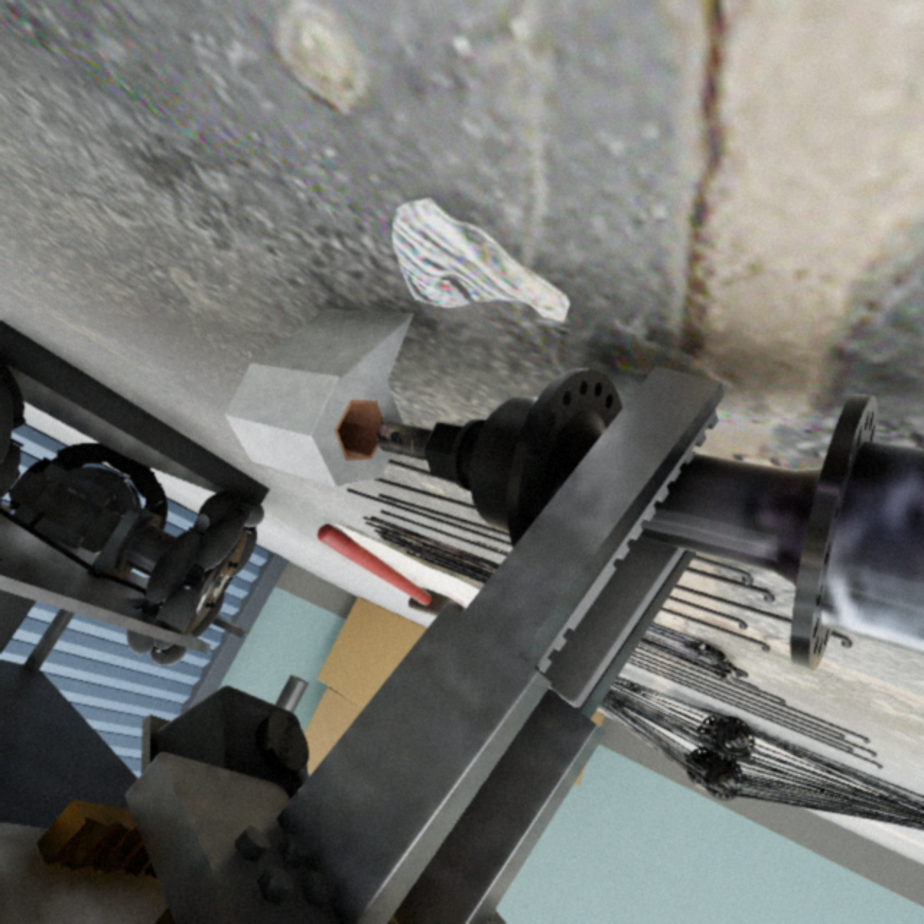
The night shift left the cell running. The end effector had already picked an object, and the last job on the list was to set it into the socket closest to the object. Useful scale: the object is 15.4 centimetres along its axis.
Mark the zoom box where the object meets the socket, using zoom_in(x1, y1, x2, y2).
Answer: zoom_in(250, 260, 560, 570)
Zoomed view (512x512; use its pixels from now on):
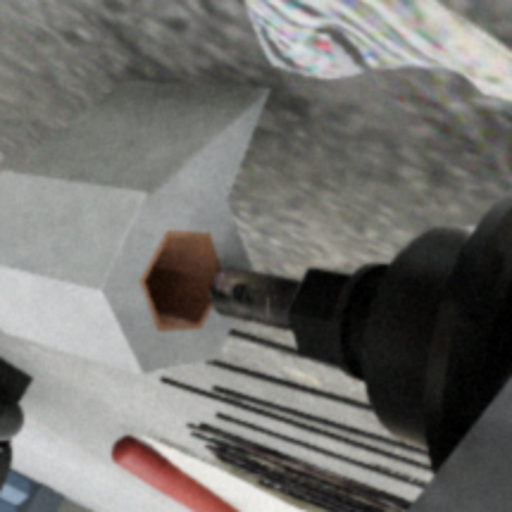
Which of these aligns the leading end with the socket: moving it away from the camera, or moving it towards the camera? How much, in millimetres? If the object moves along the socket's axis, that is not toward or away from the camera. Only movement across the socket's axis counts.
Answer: 7.1 mm towards
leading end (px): (223, 290)
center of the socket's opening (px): (184, 281)
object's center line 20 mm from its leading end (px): (322, 311)
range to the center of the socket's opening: 15.2 cm
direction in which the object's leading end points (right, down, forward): [-0.77, -0.18, 0.61]
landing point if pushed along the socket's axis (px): (217, 288)
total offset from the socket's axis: 7.1 mm
